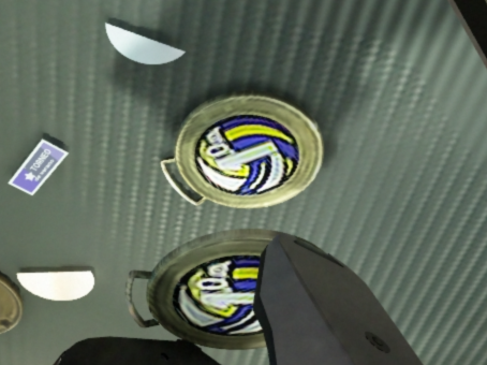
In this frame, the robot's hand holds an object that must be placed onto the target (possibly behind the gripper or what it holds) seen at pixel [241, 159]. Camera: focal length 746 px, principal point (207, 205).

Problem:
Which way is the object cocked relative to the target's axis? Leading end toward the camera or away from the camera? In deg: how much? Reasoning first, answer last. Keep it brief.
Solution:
If it were straight, the object would be seen about 51° from end-on
It's seen about 54° from end-on
Its back end leans 54 - 51 = 3° away from the camera, so its leading end points toward the camera
Answer: toward, 3°
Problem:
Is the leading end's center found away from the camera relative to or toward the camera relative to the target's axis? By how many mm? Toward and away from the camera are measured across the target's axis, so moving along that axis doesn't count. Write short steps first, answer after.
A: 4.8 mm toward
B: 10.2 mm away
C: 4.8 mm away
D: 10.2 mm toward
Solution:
Leading end at (232, 291), target at (241, 159)
Gap along the axis ≈ 53.4 mm
Pushed straight on, it lands at (234, 129)
Its miss has a component of 30.3 px toward the camera
Scale that way ≈ 2.98 px/mm
Offset = 30.3 / 2.98 = 10.2 mm
Answer: D
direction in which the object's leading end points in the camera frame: [-0.03, -0.73, 0.68]
